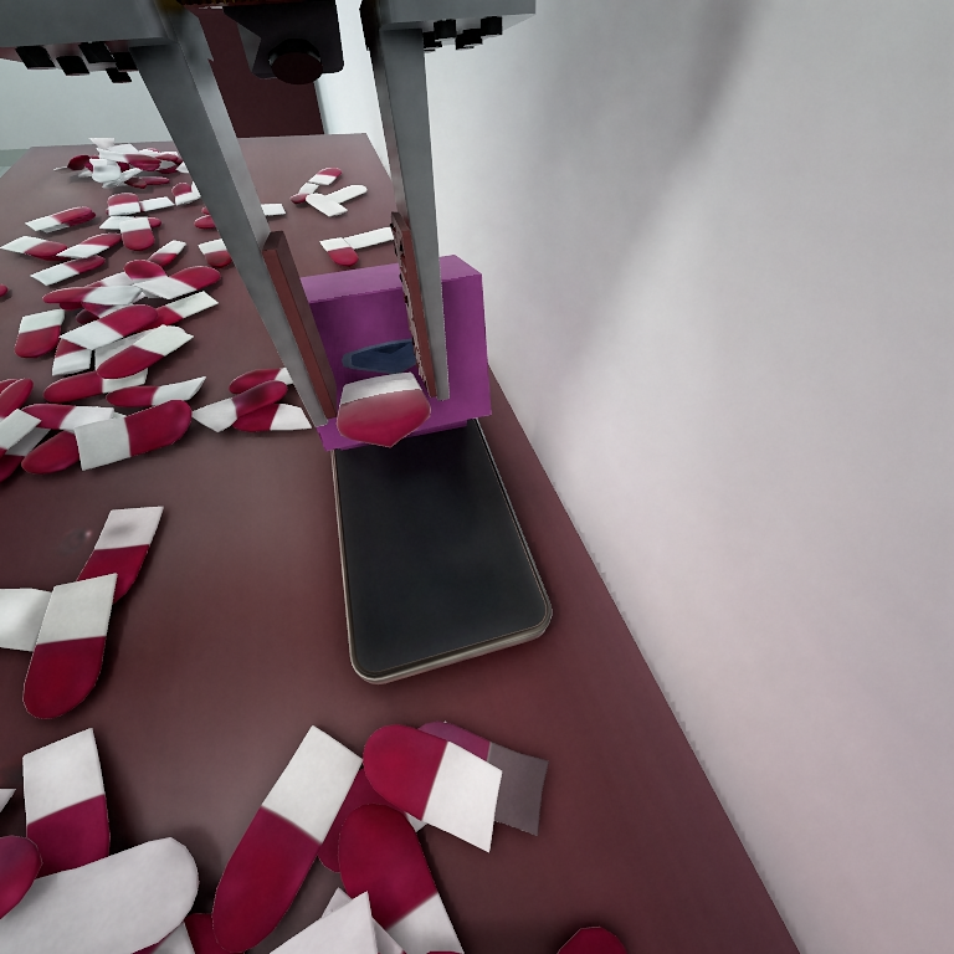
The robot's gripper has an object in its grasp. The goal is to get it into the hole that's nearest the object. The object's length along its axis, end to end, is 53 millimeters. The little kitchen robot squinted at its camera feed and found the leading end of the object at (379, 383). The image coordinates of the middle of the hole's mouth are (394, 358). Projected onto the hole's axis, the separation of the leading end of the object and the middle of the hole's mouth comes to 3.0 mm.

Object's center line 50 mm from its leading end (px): (387, 433)
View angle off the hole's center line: 21°
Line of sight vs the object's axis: 14°
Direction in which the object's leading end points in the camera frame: [-0.25, -0.44, 0.86]
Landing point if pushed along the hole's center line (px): (378, 380)

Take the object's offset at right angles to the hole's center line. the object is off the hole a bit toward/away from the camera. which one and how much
away, 6.3 mm

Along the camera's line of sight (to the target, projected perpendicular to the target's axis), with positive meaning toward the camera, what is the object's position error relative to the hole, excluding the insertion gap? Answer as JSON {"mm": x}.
{"mm": -6.3}

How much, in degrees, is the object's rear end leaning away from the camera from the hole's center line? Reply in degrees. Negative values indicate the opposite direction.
-11

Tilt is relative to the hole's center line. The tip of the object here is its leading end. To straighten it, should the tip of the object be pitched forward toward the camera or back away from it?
The tip should be pitched forward toward the camera.

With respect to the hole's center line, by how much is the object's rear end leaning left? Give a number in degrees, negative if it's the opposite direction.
0
